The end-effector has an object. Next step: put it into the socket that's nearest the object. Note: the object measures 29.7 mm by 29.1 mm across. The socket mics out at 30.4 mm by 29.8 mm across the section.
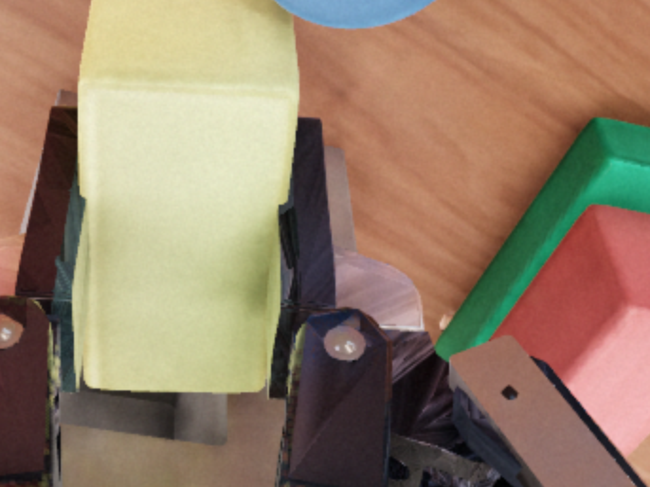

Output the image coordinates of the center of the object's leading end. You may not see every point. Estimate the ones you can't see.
(177, 323)
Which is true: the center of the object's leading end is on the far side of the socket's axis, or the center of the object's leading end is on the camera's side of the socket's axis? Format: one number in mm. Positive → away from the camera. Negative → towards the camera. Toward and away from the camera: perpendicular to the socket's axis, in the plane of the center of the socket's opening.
1.3
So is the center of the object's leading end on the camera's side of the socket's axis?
No
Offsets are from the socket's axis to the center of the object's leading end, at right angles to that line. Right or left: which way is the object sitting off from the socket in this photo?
right
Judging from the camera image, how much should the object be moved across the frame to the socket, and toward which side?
3.1 mm toward the left
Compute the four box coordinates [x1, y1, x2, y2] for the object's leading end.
[82, 258, 266, 397]
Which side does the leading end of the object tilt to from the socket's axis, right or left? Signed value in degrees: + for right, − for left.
14.4
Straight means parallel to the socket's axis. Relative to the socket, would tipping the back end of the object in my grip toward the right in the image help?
Yes
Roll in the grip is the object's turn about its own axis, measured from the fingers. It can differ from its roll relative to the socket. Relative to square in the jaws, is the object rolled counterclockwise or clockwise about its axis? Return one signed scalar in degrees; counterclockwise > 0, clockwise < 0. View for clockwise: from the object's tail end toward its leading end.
0.7
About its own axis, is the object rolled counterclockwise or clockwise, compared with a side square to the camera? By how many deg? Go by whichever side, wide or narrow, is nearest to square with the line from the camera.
0.4 degrees counterclockwise
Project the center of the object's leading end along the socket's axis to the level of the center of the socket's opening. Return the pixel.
(163, 356)
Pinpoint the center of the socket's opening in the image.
(144, 355)
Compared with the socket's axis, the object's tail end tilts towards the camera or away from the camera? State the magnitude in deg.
1.2 degrees away
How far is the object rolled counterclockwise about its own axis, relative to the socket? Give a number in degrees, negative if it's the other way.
-1.1
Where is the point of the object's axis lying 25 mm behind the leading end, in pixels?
(182, 214)
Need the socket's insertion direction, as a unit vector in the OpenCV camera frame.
[-0.30, 0.75, 0.59]
